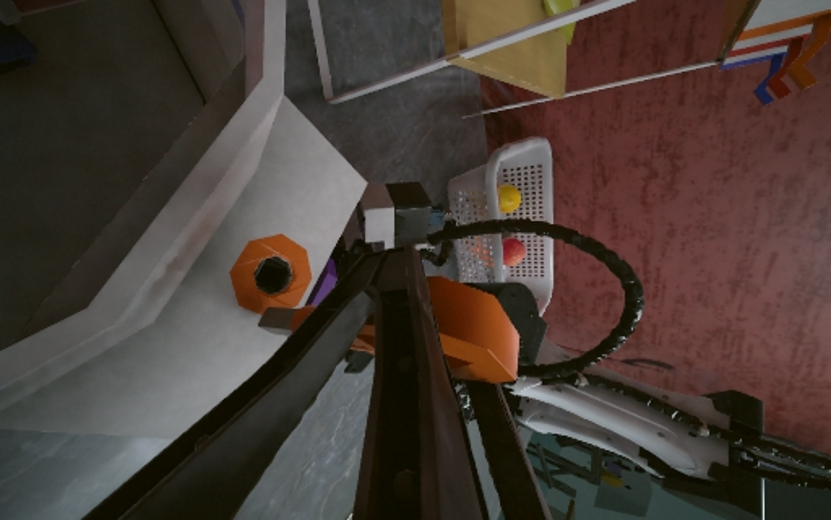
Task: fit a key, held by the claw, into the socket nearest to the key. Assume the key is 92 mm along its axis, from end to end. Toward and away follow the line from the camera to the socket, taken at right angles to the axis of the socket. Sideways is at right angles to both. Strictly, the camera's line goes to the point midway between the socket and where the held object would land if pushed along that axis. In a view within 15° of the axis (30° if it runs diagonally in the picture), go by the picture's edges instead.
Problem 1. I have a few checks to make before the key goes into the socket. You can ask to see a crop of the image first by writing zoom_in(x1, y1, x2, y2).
zoom_in(160, 220, 370, 430)
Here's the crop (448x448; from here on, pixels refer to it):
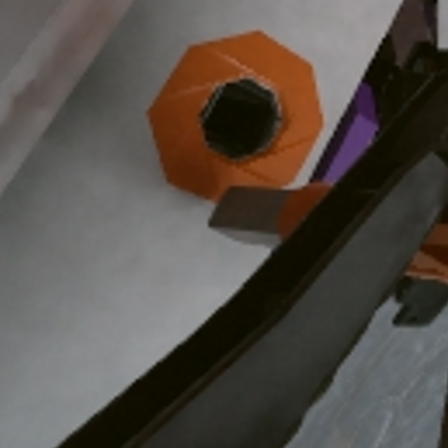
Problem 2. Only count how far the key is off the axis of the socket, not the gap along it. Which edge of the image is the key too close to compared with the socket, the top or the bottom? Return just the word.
bottom
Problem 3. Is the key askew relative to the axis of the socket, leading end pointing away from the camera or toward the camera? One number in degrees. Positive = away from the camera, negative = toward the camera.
-3.5
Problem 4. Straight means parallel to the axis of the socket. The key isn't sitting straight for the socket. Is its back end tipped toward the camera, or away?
Away
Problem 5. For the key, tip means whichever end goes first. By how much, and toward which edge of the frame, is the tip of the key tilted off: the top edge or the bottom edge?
10.4° toward the bottom edge
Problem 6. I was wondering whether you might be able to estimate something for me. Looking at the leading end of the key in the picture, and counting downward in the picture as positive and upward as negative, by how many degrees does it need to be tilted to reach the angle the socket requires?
-10.4°
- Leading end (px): (226, 213)
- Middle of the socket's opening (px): (245, 119)
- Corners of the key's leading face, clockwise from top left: (220, 188), (249, 204), (233, 238), (202, 224)
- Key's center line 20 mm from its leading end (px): (300, 220)
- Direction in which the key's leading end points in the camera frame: [-0.85, 0.05, 0.52]
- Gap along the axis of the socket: 5.2 mm
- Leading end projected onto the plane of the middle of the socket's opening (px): (213, 207)
